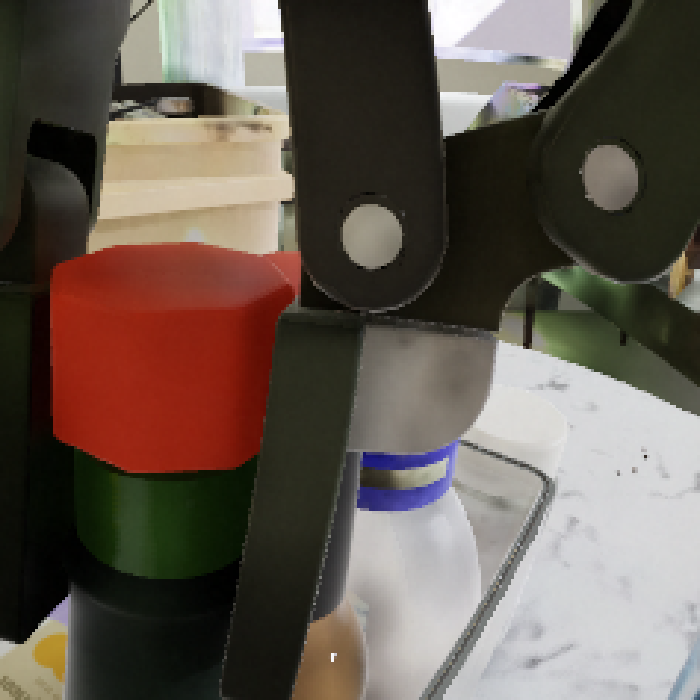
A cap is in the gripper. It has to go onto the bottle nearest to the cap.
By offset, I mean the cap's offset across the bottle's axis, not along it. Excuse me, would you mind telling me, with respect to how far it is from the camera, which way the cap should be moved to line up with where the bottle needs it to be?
Farther from the camera

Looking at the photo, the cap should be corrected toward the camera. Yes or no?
No
